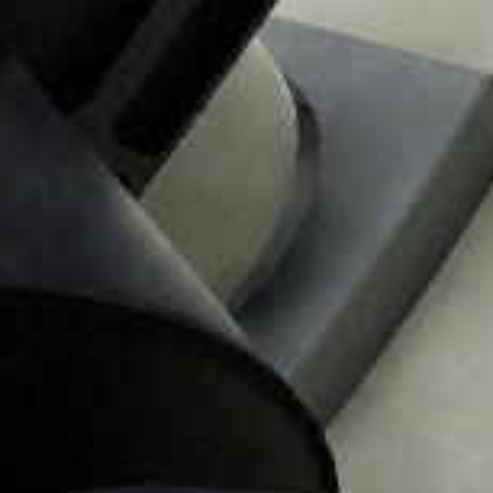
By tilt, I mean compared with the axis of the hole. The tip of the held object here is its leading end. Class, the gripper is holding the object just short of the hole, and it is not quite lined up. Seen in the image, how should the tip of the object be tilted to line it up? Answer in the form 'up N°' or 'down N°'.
down 8.8°

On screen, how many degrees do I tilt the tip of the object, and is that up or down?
8.8°, down

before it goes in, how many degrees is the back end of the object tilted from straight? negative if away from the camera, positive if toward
-5.5°

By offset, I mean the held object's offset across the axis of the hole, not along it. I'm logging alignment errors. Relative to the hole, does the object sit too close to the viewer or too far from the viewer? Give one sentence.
It sits too close to the viewer.

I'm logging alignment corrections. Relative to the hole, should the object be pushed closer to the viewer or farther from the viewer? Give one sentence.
It should be pushed farther from the viewer.

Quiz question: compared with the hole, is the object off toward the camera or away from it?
Toward it
